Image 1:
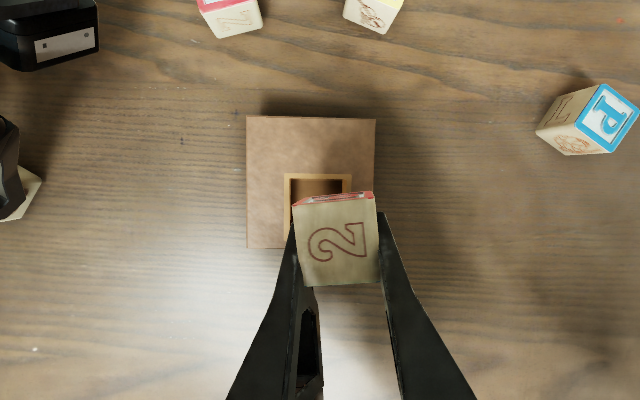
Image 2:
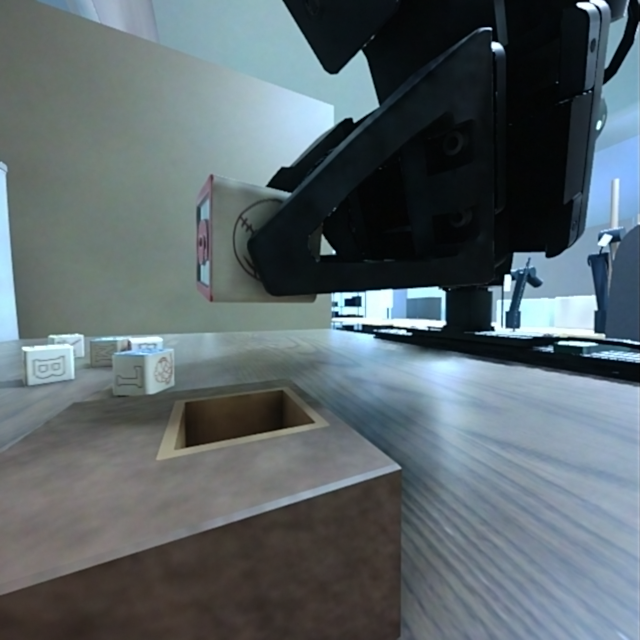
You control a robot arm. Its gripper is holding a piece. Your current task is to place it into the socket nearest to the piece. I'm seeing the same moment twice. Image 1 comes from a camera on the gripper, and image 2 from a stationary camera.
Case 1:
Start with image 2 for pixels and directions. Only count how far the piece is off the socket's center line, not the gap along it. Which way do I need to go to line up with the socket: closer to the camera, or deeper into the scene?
Closer to the camera.
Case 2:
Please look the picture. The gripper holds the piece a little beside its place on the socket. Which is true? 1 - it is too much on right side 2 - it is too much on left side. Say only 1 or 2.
1
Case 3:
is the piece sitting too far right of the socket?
yes
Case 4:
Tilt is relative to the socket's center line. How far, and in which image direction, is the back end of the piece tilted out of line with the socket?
3° to the right
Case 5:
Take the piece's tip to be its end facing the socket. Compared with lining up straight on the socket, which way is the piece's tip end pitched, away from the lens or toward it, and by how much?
Away from the lens, 10°
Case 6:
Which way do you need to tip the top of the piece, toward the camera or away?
away
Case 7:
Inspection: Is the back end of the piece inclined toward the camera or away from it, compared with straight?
The back end is inclined 10° toward the camera.
